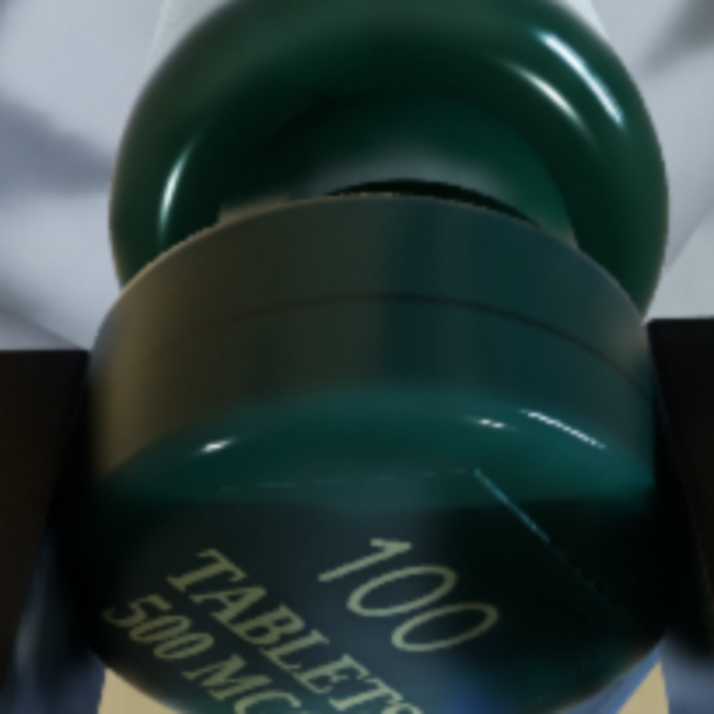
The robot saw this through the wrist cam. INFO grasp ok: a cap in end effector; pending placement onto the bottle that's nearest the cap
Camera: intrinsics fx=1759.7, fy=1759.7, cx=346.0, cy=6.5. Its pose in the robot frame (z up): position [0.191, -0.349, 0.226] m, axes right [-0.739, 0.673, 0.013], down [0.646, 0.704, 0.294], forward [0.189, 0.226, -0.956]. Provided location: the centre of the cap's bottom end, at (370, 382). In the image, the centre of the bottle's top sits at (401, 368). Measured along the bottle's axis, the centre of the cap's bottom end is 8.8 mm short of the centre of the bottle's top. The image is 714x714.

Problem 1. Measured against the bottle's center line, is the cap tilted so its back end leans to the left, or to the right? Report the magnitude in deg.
Left, 1.7 deg
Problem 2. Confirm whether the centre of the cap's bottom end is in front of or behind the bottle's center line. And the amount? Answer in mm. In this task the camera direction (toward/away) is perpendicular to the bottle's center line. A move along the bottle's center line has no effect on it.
In front, 3.9 mm
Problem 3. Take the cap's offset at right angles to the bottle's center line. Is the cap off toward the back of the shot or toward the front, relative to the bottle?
Toward the front
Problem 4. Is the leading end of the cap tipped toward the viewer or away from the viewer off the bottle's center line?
Toward
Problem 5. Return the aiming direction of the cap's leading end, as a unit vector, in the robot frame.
[-0.27, -0.29, -0.92]
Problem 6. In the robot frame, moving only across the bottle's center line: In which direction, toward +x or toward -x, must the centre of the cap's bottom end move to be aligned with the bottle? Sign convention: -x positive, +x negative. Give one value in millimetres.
-0.6
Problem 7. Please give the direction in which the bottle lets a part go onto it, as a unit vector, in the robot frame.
[0.00, 0.00, -1.00]
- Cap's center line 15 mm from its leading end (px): (374, 571)
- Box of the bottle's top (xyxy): [199, 178, 606, 543]
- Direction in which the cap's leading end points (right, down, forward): [-0.01, -0.64, 0.76]
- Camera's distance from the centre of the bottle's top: 13.7 cm
